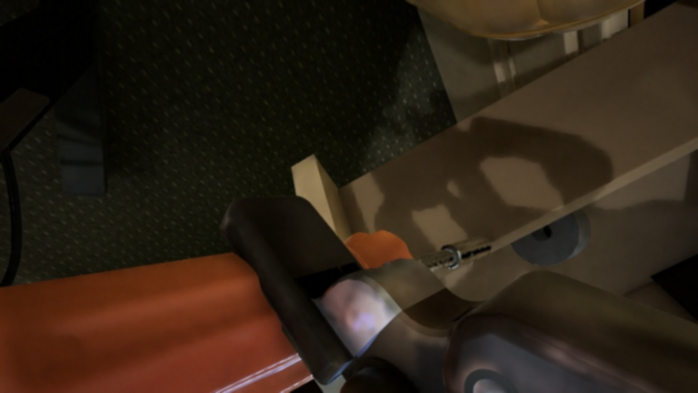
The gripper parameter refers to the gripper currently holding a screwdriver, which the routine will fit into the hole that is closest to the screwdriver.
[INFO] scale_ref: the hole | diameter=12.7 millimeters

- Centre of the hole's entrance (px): (541,232)
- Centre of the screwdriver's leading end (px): (489,243)
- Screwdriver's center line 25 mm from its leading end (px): (469,249)
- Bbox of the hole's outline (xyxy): [531, 222, 551, 241]
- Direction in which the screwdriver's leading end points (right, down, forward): [0.63, -0.02, 0.77]
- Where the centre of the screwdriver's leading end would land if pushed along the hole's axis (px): (543,231)
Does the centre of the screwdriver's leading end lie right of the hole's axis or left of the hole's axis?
Right
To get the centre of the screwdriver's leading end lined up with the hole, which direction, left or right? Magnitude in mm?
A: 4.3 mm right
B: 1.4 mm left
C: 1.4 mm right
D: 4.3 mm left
B
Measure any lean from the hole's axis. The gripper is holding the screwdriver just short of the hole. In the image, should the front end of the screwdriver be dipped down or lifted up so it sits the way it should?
down
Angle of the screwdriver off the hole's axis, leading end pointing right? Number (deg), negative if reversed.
-1
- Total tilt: 2°
